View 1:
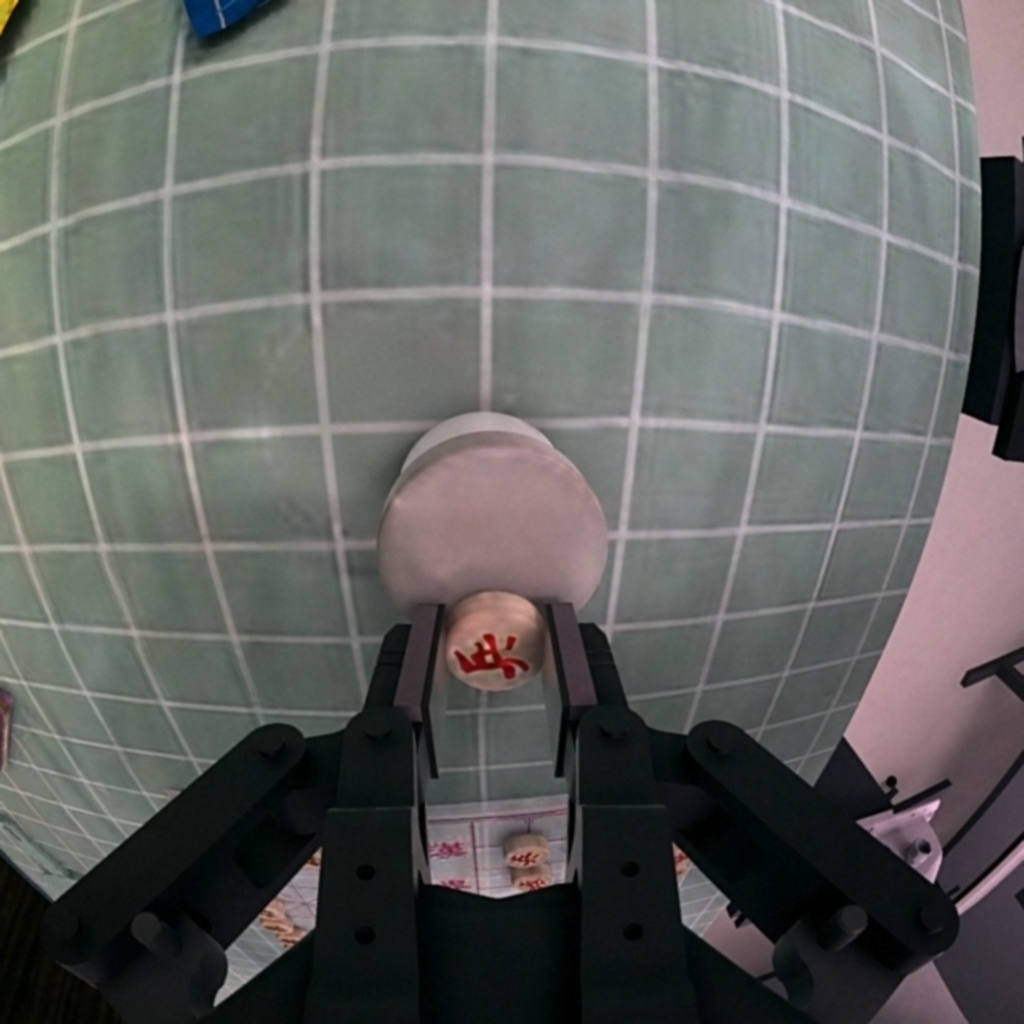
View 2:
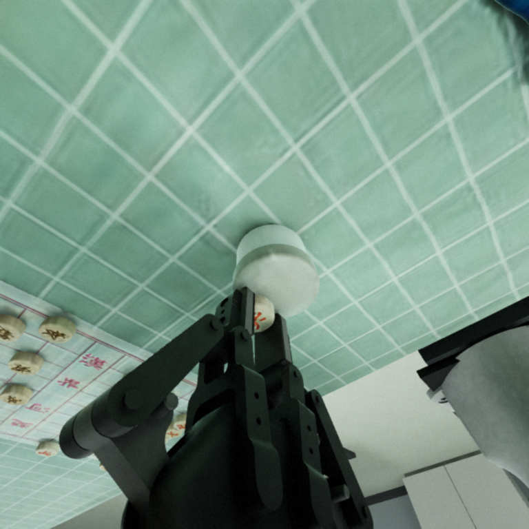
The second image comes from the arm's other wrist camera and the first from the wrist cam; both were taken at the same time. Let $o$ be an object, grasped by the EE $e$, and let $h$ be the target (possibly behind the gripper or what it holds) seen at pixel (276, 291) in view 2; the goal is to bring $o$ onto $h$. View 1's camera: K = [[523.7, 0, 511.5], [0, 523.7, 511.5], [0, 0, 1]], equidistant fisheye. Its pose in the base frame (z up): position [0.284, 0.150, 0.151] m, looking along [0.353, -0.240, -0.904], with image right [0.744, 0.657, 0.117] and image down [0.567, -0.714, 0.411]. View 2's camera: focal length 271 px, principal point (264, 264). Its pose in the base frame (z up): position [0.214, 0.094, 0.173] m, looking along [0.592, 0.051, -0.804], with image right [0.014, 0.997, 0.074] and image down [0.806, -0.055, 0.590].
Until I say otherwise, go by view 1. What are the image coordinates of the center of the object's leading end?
(495, 630)

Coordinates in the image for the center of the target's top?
(494, 561)

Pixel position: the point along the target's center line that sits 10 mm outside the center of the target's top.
(498, 583)

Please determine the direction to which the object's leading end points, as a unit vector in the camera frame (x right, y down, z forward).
[-0.03, -0.42, 0.91]

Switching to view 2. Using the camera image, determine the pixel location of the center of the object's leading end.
(254, 308)

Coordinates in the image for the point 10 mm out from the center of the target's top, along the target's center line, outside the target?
(278, 302)

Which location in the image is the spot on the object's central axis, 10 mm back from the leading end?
(254, 319)

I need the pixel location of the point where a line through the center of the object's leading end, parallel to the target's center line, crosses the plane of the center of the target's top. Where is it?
(254, 306)

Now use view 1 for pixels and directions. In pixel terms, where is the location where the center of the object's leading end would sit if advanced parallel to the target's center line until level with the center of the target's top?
(494, 626)

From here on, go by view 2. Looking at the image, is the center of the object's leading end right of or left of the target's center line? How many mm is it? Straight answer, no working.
15.3 mm left

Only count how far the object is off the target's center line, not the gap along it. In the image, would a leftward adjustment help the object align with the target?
No

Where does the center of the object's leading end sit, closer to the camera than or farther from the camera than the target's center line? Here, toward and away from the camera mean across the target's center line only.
farther

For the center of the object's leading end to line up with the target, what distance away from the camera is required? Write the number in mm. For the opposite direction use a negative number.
-11.3

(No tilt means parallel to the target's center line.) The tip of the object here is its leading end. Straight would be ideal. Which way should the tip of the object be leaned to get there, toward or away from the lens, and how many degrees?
Toward the lens, 4°

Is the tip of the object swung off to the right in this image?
Yes.

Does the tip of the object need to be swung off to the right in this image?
No.
